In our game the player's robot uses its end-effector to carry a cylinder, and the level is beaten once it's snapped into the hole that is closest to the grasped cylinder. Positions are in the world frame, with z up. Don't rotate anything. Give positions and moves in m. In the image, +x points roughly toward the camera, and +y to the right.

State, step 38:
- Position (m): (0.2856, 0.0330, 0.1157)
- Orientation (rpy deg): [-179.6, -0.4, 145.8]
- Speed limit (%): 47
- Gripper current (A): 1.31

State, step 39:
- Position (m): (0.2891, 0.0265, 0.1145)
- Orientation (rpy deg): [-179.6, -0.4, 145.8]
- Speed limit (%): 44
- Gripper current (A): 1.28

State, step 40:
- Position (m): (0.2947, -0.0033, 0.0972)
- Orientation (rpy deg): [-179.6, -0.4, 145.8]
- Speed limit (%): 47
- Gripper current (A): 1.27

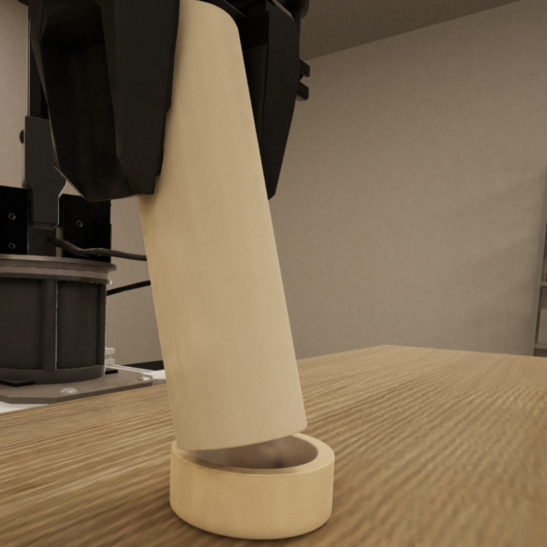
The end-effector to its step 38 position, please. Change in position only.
(-0.0091, 0.0363, 0.0185)
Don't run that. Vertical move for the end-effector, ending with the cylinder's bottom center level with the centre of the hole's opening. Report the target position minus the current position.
(0.0000, 0.0000, -0.0067)
